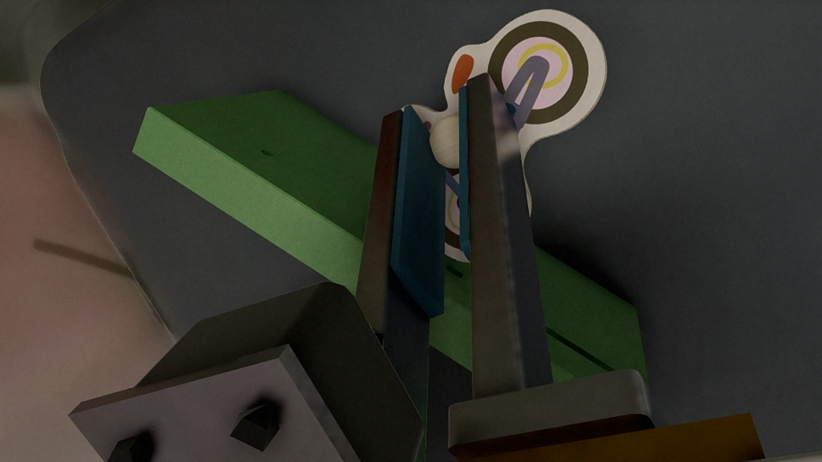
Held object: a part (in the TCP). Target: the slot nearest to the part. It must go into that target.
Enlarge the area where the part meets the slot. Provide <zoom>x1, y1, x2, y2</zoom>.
<zoom>260, 0, 670, 410</zoom>
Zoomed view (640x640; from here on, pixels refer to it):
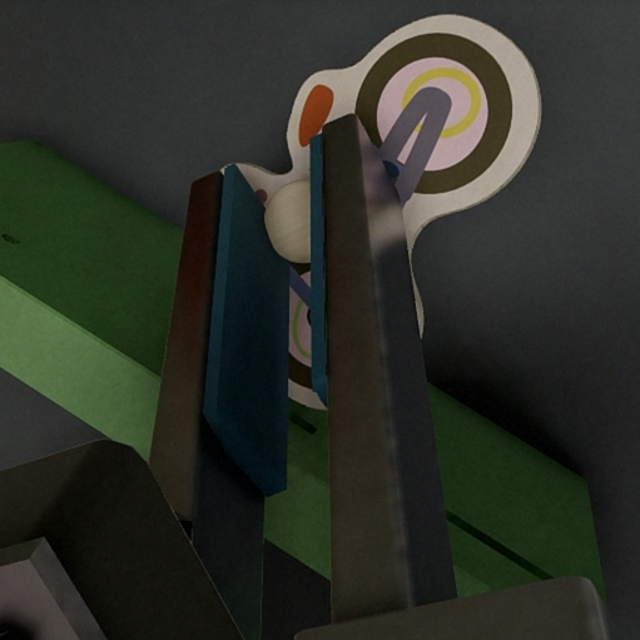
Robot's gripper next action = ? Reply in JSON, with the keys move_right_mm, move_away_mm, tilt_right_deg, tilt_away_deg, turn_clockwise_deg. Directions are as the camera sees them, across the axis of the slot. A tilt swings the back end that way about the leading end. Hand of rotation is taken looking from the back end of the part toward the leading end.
{"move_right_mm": -7.1, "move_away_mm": 1.8, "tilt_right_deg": 0, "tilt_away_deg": -3, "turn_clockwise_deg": -8}
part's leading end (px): [287, 394]
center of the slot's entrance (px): [246, 388]
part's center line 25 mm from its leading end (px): [358, 278]
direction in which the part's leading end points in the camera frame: [-0.48, 0.82, 0.32]
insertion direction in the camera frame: [-0.47, 0.80, 0.37]
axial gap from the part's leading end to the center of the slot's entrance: 3.9 mm
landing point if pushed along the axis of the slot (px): [277, 411]
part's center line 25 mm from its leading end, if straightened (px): [358, 280]
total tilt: 3°
